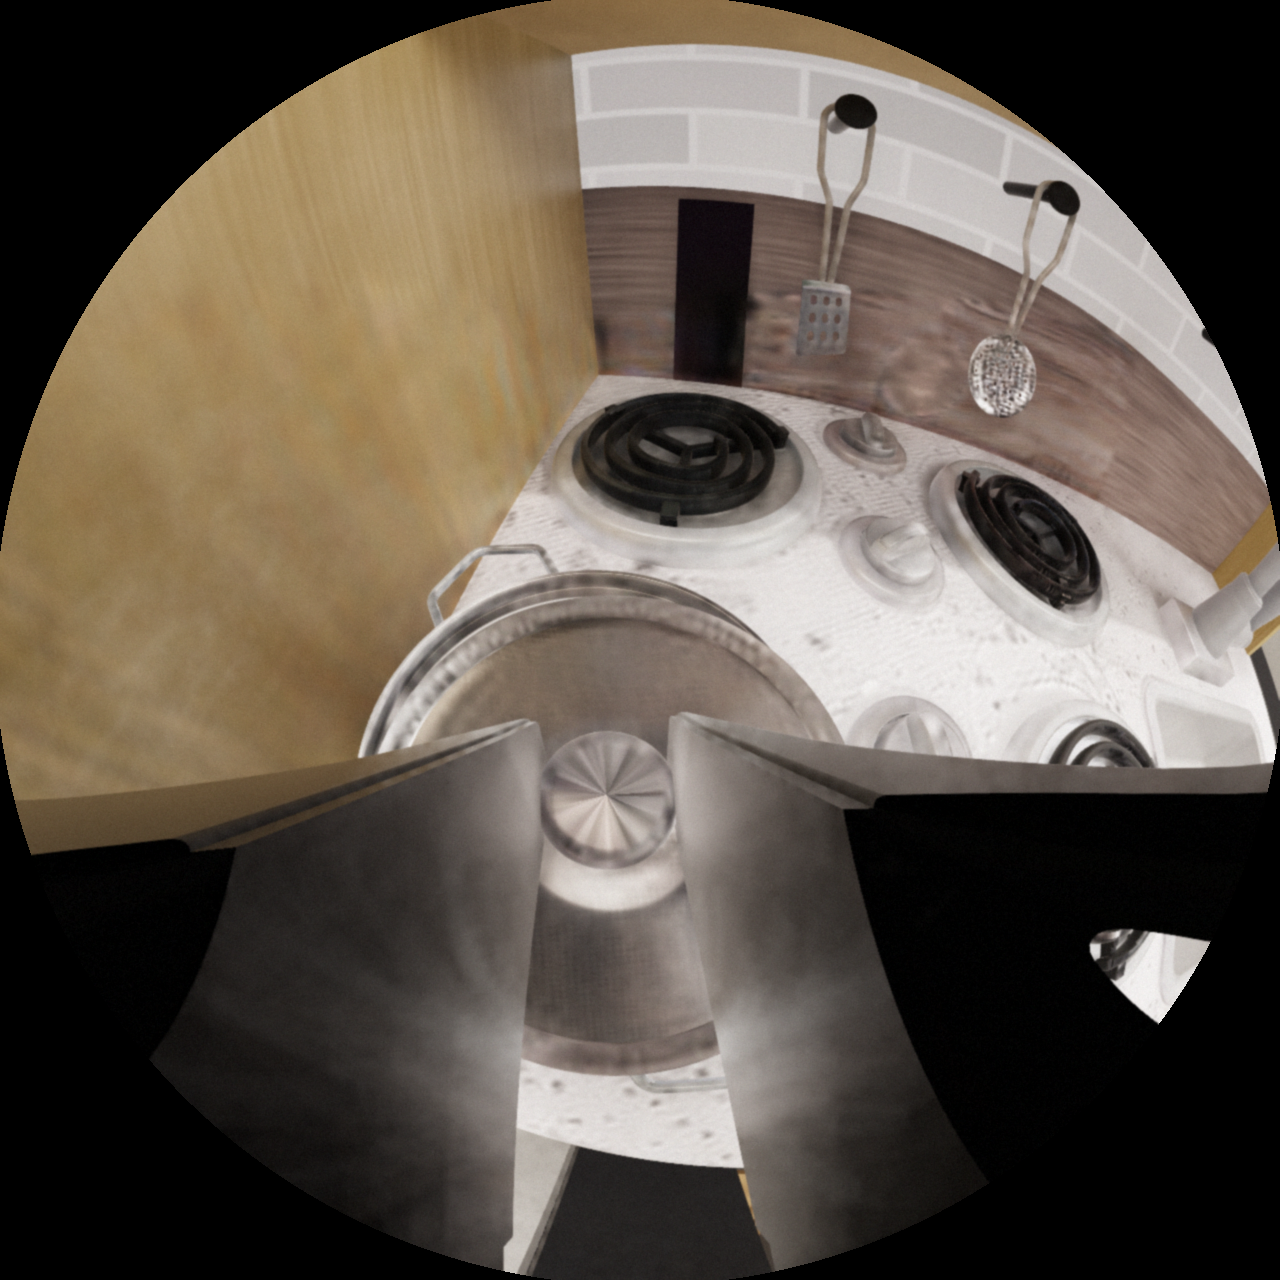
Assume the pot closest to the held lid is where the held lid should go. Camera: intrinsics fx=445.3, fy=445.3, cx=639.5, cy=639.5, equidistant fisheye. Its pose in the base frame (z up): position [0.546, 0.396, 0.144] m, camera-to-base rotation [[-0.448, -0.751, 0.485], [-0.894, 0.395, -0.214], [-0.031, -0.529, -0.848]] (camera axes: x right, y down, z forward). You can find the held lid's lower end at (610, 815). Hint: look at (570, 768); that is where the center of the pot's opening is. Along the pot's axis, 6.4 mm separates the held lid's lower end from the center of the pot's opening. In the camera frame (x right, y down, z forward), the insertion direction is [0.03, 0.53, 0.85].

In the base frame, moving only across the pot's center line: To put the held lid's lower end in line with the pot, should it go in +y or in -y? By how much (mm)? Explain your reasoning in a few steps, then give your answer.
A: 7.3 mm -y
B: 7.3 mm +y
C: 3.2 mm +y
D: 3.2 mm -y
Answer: Move right ≈ -8.8 mm, along [-0.45, -0.89, 0.00]
Move down in the image ≈ -10.4 mm, along [-0.89, 0.45, 0.00]
y: -8.8 × -0.89 + -10.4 × 0.45 = 3.2 mm
Answer: C

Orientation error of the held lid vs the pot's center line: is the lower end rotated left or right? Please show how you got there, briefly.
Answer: Lower end at (610, 815)
10 mm back along its center line: (608, 805)
If it were straight, that would be at (604, 805)
The difference has a component of 4.2 px right
At about 6.55 px/mm, that's 4.2 / 6.55 = 0.6 mm
Its tail end leans asin(0.6 / 10) = 3° that way, so its lower end points left
Answer: left

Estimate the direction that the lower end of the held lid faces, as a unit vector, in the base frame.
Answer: [0.02, 0.06, -1.00]

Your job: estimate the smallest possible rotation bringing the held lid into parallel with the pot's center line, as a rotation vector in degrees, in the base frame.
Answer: [-3, 1, 0]

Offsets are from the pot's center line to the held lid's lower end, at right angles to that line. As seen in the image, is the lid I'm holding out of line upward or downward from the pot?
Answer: downward

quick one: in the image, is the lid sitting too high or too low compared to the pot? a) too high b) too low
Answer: b

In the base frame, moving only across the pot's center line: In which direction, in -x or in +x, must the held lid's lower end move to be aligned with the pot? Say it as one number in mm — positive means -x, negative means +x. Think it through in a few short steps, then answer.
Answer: Move right ≈ -8.8 mm, along [-0.45, -0.89, 0.00]
Move down in the image ≈ -10.4 mm, along [-0.89, 0.45, 0.00]
x: -8.8 × -0.45 + -10.4 × -0.89 = 13.2 mm
Answer: -13.2

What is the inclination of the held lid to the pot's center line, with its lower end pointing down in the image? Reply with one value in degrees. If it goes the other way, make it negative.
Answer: 0

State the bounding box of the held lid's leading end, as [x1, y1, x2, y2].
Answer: [364, 596, 862, 1073]

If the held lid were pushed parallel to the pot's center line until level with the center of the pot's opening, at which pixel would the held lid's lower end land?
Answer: (613, 821)
